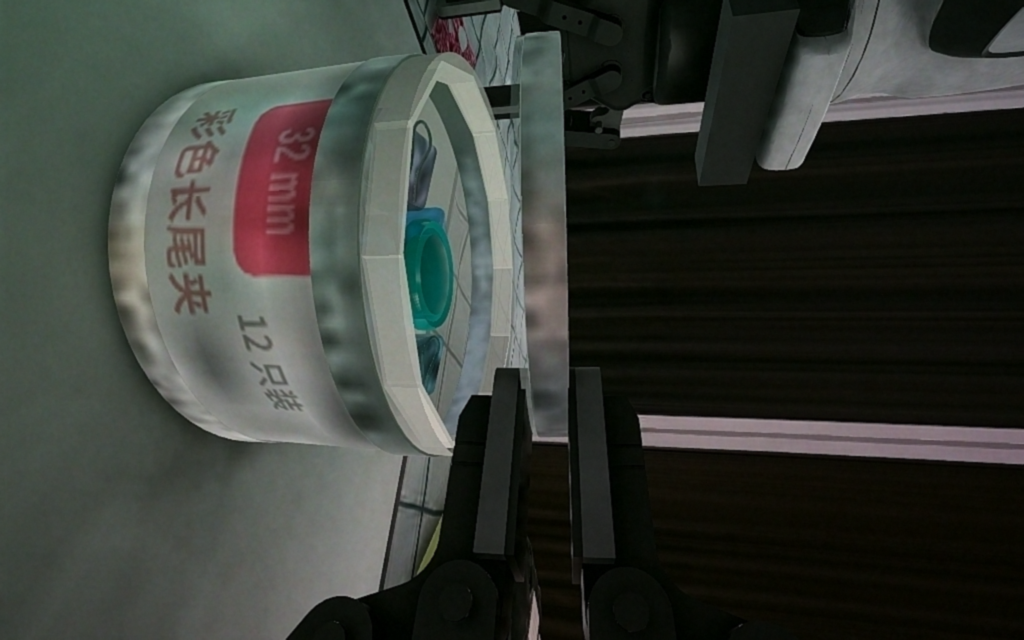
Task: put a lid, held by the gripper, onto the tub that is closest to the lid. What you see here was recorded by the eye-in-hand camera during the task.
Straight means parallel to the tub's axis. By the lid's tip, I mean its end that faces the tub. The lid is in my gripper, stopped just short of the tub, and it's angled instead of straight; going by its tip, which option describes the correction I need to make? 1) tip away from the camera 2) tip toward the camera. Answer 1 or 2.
1

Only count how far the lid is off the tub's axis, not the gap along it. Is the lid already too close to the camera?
No

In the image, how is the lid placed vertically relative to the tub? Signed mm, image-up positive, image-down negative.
+4.4 mm
